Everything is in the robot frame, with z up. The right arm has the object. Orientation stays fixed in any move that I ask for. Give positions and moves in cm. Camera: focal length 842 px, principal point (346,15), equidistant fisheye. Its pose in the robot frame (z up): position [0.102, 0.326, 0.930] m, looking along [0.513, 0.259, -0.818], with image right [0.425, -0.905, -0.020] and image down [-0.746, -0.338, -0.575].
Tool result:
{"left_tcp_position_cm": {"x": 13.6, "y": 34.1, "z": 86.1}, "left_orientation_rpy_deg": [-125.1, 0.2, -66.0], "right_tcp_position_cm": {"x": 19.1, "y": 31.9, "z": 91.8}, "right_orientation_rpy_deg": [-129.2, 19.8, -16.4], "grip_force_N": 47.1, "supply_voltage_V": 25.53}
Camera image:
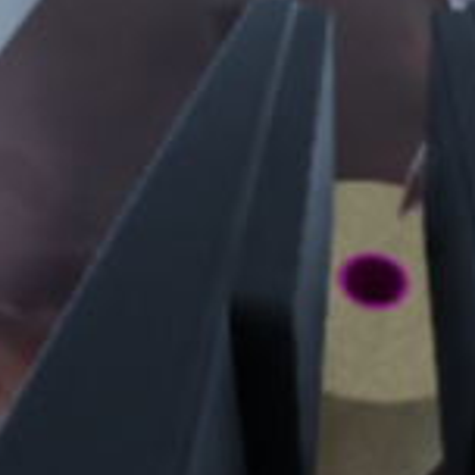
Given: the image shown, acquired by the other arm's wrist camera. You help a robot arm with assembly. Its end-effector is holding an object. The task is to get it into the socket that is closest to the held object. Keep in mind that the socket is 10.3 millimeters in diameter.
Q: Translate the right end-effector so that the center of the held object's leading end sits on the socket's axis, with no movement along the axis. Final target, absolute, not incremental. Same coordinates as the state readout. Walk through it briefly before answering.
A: Now at {"x": 19.1, "y": 31.9, "z": 91.8}
Move by {"x": -0.1, "y": 0.1, "z": 0.0}
x: 19.1 - 0.1 = 19.0
y: 31.9 + 0.1 = 32.0
z: 91.8 + 0.0 = 91.8
So: {"x": 19.0, "y": 32.0, "z": 91.8}

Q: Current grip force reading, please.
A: 47.1 N

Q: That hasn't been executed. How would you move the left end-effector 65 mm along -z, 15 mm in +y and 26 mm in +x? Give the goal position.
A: {"x": 16.2, "y": 35.6, "z": 79.6}
